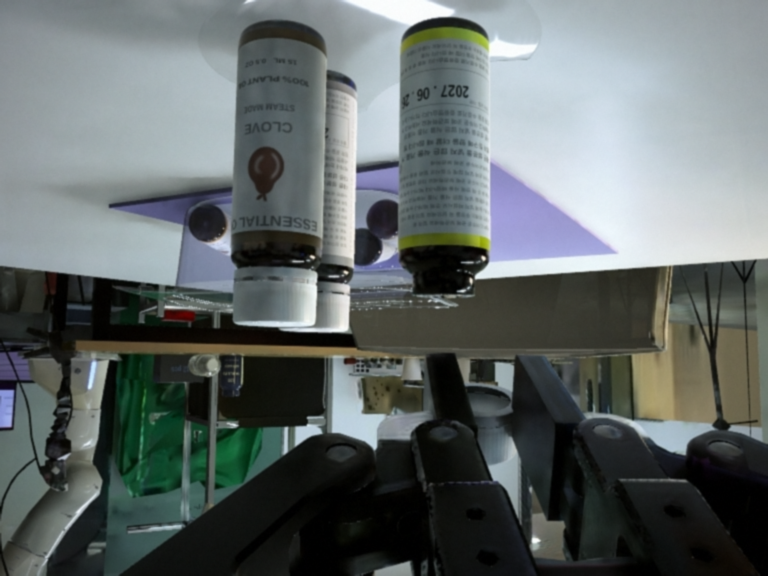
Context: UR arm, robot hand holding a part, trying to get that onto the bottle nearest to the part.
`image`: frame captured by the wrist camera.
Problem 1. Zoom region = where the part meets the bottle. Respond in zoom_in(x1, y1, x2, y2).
zoom_in(370, 260, 610, 500)
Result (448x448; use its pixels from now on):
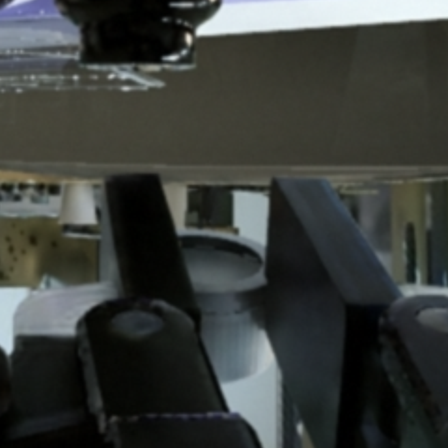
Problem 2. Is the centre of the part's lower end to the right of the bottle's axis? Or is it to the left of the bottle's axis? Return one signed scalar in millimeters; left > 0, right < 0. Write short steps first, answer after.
Leading end at (202, 258), bottle at (137, 65)
Gap along the axis ≈ 26.1 mm
Pushed straight on, it lands at (201, 67)
Its miss has a component of 64.5 px right
Scale that way ≈ 7.28 px/mm
Offset = 64.5 / 7.28 = 8.9 mm
Answer: -8.9
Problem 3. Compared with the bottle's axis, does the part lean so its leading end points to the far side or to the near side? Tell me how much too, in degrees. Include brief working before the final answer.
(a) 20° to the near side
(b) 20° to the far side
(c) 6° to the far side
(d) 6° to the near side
If it were straight, the part would be seen about 93° from end-on
It's seen about 113° from end-on
Its back end leans 113 - 93 = 20° to the far side, so its leading end points to the near side
Answer: a
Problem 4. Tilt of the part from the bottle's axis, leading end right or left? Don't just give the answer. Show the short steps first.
Leading end at (202, 258)
10 mm back along its center line: (198, 325)
If it were straight, that would be at (202, 332)
The difference has a component of 2.9 px left
At about 7.36 px/mm, that's 2.9 / 7.36 = 0.4 mm
Its back end leans asin(0.4 / 10) = 2° that way, so its leading end points right
Answer: right
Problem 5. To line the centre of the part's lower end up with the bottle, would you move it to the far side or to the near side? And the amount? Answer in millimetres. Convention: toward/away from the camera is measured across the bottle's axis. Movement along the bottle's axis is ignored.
Hard to tell from this view: somewhere between 6.0 mm to the near side and 5.0 mm to the far side. A closer look or another angle would help.
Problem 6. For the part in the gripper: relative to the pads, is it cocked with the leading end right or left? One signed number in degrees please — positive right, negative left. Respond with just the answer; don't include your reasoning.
1
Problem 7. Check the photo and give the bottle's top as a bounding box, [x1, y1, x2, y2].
[79, 59, 196, 71]
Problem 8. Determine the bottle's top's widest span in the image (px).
117
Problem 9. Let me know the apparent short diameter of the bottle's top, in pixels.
12
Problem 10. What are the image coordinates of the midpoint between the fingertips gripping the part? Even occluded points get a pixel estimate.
(209, 247)
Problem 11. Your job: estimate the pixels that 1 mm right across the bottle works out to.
7.3
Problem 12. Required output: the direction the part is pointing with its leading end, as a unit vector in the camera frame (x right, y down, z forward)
[0.01, -0.97, -0.24]
